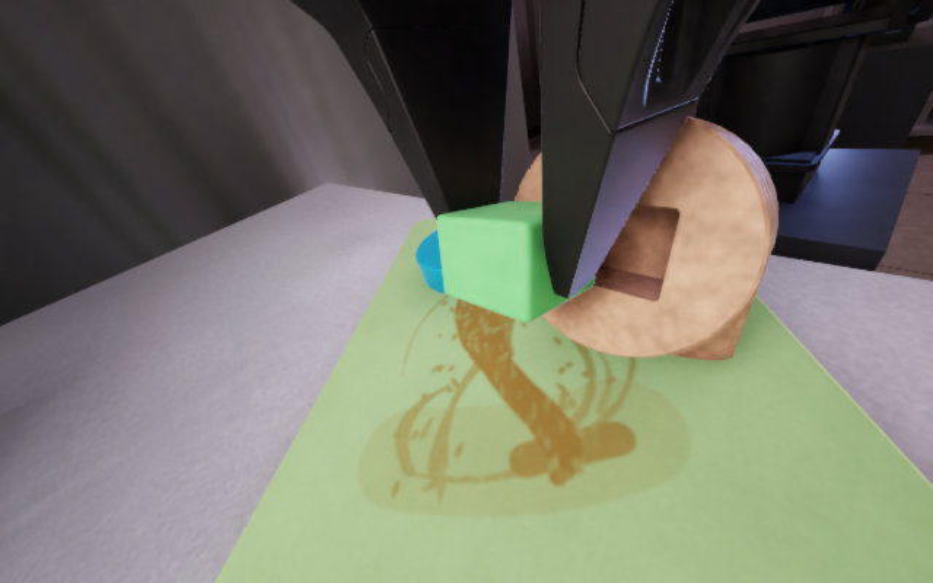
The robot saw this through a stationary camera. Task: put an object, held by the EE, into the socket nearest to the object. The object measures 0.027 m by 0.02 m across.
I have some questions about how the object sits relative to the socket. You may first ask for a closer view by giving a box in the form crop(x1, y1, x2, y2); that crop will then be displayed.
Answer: crop(440, 70, 790, 420)
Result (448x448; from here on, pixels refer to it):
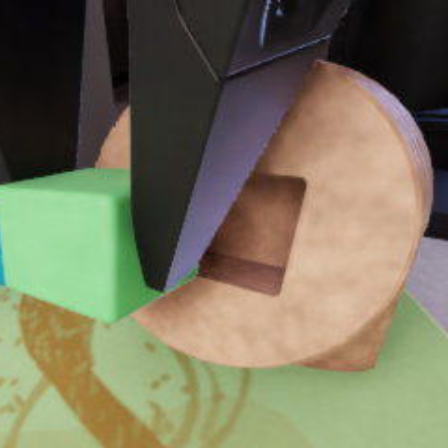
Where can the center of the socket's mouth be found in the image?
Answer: [210, 226]
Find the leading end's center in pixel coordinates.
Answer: [141, 218]
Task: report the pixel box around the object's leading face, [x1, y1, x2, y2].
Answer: [89, 167, 208, 277]
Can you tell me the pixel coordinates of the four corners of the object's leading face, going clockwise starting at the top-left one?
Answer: [89, 167], [208, 170], [200, 277], [92, 253]
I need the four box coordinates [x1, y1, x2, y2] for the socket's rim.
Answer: [140, 163, 308, 298]
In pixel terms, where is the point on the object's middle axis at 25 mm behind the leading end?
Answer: [54, 248]
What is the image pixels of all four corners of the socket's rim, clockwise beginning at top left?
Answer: [149, 163], [308, 177], [279, 298], [140, 260]
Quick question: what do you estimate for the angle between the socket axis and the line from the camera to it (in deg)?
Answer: 25°
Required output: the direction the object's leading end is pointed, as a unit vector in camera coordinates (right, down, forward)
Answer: [0.74, -0.29, 0.60]
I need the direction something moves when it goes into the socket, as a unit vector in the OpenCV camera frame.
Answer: [0.70, -0.29, 0.65]
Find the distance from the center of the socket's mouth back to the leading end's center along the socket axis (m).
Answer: 0.0017 m
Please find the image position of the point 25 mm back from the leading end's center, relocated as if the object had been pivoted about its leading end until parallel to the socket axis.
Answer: [60, 246]
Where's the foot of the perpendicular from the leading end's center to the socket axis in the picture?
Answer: [206, 228]
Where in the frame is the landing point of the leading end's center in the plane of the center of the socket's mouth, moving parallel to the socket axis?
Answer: [145, 216]
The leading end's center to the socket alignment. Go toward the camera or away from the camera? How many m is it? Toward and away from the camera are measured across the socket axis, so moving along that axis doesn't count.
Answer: Toward, 0.0119 m
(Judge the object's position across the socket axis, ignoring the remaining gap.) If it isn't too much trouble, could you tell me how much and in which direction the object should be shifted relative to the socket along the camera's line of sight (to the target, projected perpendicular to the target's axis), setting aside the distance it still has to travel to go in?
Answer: 11.9 mm toward the camera
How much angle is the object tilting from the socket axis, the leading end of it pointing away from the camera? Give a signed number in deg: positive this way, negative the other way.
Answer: -3
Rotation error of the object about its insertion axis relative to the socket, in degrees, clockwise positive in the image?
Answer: -4
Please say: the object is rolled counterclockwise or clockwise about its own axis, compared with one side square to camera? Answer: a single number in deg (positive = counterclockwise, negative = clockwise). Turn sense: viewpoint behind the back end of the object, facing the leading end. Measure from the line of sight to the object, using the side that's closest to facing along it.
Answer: -22
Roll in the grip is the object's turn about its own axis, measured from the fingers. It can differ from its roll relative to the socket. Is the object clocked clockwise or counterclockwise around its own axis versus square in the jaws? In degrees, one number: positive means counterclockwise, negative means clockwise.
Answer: 6
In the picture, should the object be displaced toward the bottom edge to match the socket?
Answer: Yes
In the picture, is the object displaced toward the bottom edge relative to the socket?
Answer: No
